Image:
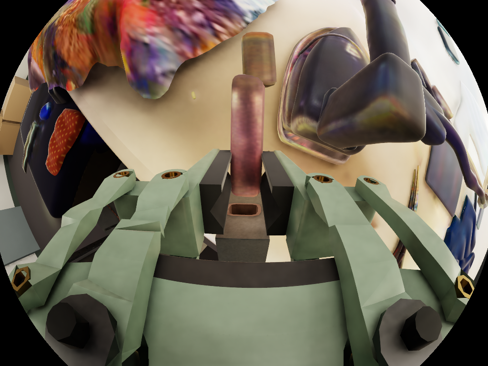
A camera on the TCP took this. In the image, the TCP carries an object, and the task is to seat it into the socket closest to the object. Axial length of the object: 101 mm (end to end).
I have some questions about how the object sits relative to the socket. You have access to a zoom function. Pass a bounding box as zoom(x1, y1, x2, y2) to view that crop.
zoom(130, 70, 340, 280)
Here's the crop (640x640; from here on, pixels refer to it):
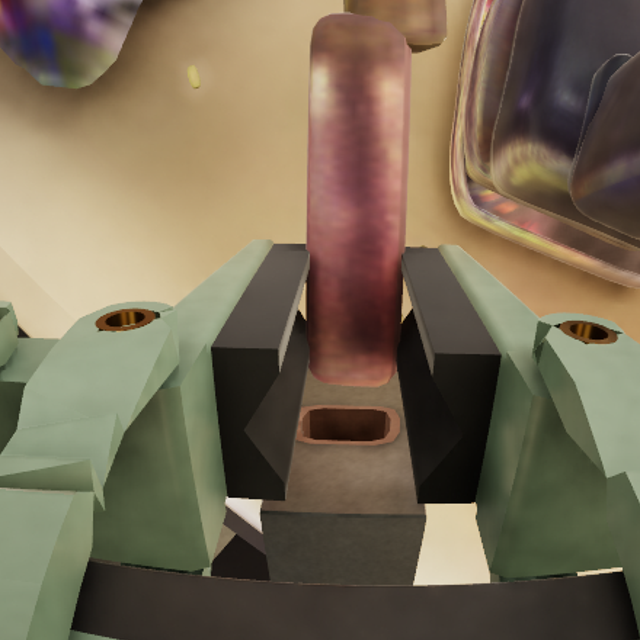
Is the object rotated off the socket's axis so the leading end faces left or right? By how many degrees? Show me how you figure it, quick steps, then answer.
Leading end at [354, 383]
50 mm back along its center line: [359, 128]
If it were straight, that would be at [361, 131]
The difference has a component of 2.0 px left
At about 5.84 px/mm, that's 2.0 / 5.84 = 0.3 mm
Its tail end leans asin(0.3 / 50) = 0° that way
Answer: 0°
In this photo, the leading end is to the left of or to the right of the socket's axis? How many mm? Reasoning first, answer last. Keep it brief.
Leading end at [354, 383], socket at [345, 424]
Gap along the axis ≈ 19.1 mm
Pushed straight in, it lands at [352, 451]
Its miss has a component of 7.4 px right
Scale that way ≈ 4.33 px/mm
Offset = 7.4 / 4.33 = 1.7 mm
Answer: 1.7 mm right
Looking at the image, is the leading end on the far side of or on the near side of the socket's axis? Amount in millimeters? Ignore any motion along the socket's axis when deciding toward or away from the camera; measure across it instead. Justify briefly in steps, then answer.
Leading end at [354, 383], socket at [345, 424]
Gap along the axis ≈ 19.1 mm
Pushed straight in, it lands at [352, 451]
Its miss has a component of 27.1 px to the near side
Scale that way ≈ 2.9 px/mm
Offset = 27.1 / 2.9 = 9.3 mm
Answer: 9.3 mm to the near side
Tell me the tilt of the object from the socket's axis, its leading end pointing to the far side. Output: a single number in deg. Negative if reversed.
-14
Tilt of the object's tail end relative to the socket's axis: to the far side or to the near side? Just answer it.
Far side
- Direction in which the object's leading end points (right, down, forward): [-0.01, 0.95, 0.32]
